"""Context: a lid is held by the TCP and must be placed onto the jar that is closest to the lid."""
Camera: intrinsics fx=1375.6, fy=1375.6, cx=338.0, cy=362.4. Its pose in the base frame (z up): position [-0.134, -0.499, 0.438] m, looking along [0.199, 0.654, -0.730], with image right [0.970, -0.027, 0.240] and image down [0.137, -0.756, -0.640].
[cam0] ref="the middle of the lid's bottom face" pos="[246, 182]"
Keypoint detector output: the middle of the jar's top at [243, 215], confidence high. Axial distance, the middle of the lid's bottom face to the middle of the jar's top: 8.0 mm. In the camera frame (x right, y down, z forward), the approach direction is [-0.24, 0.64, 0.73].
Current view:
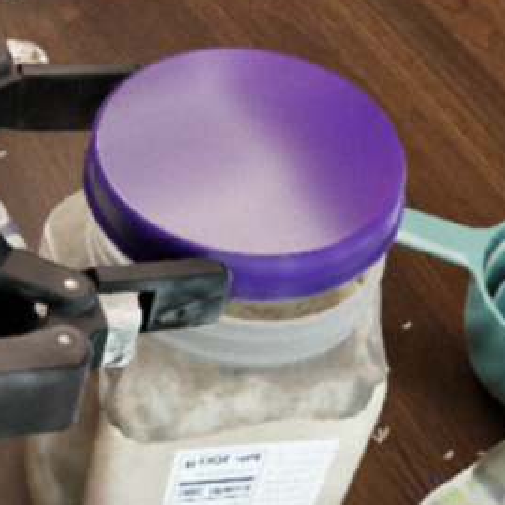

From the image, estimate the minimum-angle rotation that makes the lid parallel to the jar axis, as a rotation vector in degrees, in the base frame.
[-2, 5, 0]

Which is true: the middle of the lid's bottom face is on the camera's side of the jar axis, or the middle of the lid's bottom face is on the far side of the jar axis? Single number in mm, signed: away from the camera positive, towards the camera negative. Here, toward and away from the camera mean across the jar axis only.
+5.5

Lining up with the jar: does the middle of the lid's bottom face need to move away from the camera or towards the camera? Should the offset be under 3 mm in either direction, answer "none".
Towards

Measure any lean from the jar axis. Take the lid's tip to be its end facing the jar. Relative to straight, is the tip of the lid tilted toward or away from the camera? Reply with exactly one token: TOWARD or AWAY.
AWAY

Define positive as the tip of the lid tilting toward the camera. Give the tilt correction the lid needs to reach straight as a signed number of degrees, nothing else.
2

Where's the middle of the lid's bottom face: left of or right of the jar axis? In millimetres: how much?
Left, 1.8 mm

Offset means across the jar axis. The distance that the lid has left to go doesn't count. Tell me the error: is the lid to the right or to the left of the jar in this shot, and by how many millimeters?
To the left, 1.8 millimeters

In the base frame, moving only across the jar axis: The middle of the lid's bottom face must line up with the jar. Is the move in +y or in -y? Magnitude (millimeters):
-y, 5.8 mm

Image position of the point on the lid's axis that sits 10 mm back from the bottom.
[249, 157]

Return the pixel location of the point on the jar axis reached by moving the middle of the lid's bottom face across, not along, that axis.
[248, 196]

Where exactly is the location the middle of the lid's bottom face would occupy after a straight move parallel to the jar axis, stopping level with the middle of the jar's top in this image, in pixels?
[241, 201]
